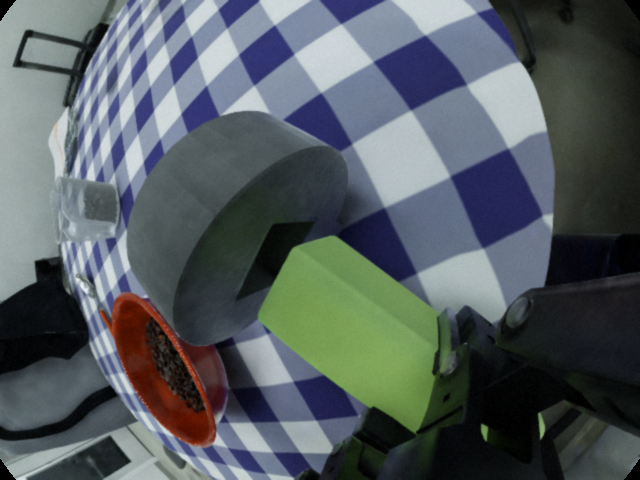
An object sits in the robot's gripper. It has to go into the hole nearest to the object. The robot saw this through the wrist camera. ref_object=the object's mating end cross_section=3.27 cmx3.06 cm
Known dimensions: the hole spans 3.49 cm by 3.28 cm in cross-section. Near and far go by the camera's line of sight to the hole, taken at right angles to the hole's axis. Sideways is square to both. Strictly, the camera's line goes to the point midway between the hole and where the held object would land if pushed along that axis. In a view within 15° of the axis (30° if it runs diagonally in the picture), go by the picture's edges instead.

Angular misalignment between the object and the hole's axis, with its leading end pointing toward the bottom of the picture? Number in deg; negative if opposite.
0
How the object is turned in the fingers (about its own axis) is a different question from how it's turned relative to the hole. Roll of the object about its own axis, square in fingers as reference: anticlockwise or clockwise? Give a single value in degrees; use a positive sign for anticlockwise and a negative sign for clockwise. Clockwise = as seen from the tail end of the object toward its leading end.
1
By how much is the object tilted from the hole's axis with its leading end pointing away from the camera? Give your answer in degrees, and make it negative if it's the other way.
-1
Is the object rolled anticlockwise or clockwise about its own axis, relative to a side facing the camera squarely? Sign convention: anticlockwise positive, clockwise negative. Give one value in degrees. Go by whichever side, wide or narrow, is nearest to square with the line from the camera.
30
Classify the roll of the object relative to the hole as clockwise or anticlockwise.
anticlockwise
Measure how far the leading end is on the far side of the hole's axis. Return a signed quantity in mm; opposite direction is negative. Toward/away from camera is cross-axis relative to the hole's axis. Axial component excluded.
-5.4
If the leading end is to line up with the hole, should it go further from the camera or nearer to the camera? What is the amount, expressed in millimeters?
further, 5.4 mm
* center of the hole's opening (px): (276, 258)
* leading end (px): (293, 271)
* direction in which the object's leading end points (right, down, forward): [-0.78, -0.57, 0.26]
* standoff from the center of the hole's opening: 10.3 mm
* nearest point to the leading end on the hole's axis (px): (296, 274)
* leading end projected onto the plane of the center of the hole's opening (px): (273, 254)
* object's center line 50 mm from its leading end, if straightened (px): (405, 357)
